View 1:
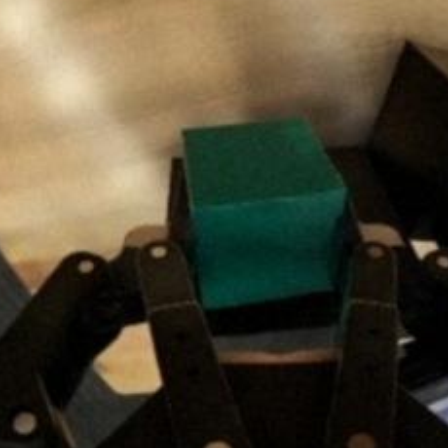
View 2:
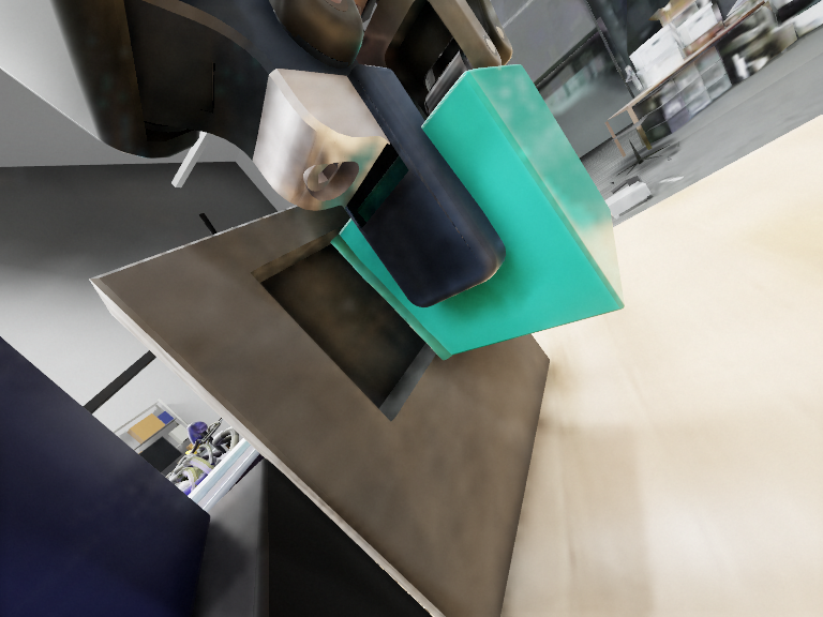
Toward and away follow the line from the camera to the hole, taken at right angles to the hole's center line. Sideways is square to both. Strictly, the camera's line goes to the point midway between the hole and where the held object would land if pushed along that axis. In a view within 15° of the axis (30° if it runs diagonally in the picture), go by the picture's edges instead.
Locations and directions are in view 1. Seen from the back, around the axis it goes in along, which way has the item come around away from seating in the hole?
Counterclockwise
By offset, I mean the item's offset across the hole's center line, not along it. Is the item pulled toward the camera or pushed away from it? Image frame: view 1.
pulled
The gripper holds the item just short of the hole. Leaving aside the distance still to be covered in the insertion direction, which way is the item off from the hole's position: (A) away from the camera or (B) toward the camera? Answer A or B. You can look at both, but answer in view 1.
B
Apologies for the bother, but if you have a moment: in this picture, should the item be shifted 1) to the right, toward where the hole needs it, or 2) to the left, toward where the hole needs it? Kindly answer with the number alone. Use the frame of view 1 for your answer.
1
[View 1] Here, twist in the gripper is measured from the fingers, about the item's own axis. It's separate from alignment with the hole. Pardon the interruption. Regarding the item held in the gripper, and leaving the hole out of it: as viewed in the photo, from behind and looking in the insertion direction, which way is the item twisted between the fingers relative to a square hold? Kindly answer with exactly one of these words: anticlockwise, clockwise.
anticlockwise
